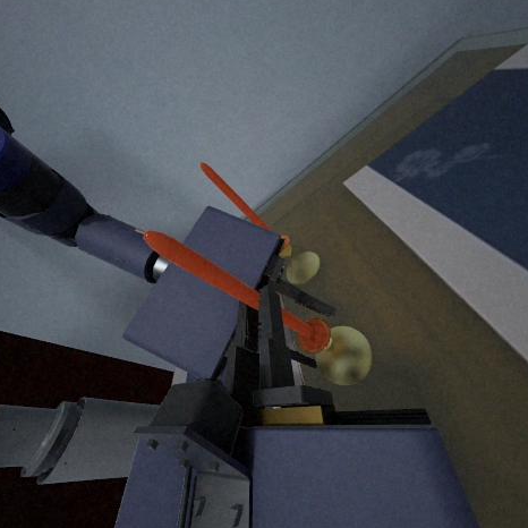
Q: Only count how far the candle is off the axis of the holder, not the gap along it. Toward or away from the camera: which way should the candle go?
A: Toward the camera
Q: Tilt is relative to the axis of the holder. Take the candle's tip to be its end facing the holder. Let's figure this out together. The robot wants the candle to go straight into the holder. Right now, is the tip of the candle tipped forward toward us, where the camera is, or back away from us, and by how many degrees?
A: Back away from us, 8 degrees.
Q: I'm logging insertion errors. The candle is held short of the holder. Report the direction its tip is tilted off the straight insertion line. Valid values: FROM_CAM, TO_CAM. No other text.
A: FROM_CAM
